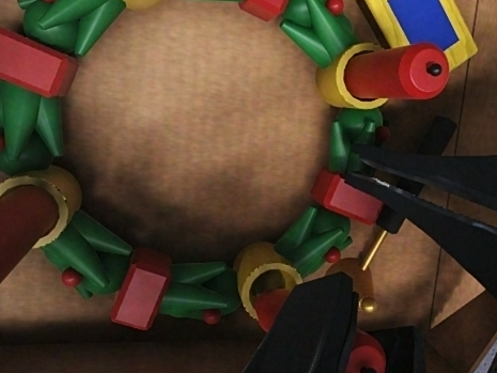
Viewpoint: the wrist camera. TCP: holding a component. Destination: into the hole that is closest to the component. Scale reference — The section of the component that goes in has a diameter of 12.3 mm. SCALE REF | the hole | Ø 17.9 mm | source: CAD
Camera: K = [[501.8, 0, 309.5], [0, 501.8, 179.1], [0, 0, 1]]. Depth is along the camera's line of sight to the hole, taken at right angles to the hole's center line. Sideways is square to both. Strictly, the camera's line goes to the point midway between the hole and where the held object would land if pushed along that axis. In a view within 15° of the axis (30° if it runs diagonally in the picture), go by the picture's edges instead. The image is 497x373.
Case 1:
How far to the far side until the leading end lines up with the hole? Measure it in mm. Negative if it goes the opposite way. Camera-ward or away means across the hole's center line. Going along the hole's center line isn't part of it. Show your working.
Leading end at [269, 305], hole at [273, 292]
Gap along the axis ≈ 3.7 mm
Pushed straight in, it lands at [268, 301]
Its miss has a component of 4.5 px to the far side
Scale that way ≈ 2.45 px/mm
Offset = 4.5 / 2.45 = 1.8 mm
So: -1.8

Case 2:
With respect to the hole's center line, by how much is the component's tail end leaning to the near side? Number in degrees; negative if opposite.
5

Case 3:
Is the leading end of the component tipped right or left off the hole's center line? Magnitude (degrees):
11 degrees left

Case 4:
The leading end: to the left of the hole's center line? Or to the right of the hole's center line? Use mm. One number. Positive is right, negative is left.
-3.2

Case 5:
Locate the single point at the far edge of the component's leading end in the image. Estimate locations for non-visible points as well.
[277, 318]

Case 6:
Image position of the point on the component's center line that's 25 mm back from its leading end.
[294, 322]

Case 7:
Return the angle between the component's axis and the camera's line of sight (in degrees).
23

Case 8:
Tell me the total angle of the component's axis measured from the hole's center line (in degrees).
12
